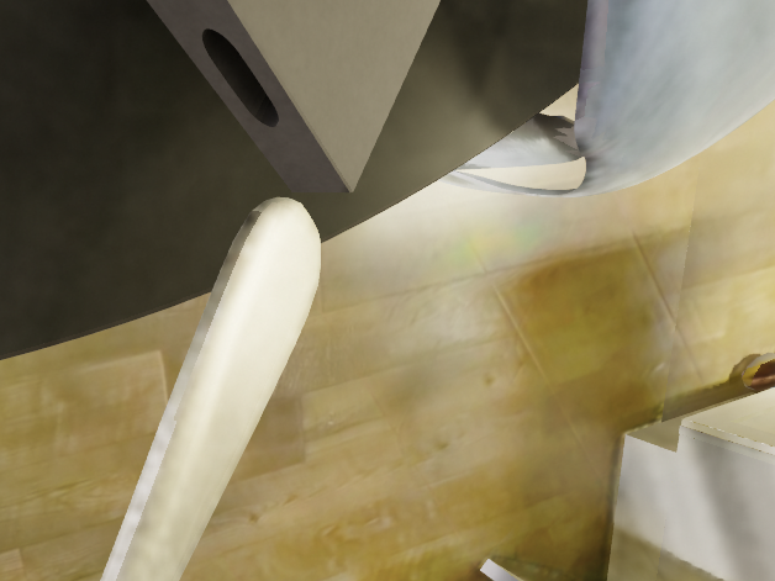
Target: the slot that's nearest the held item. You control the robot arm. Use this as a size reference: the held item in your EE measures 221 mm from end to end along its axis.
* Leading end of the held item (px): (303, 212)
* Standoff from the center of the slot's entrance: 18.3 mm
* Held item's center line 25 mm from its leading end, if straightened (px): (235, 358)
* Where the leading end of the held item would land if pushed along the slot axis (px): (350, 111)
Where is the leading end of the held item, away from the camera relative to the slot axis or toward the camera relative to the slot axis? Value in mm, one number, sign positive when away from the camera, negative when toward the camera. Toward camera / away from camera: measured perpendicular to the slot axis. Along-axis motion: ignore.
-4.9
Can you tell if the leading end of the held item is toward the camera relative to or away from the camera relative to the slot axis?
Toward
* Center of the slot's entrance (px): (242, 82)
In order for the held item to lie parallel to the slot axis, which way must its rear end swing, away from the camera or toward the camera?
Away
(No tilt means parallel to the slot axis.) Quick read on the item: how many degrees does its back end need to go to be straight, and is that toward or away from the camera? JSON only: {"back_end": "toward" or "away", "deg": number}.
{"back_end": "away", "deg": 6}
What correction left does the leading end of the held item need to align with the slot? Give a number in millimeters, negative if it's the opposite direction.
17.7
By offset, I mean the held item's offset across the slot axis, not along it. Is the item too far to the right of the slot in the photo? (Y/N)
Y
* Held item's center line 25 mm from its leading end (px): (239, 356)
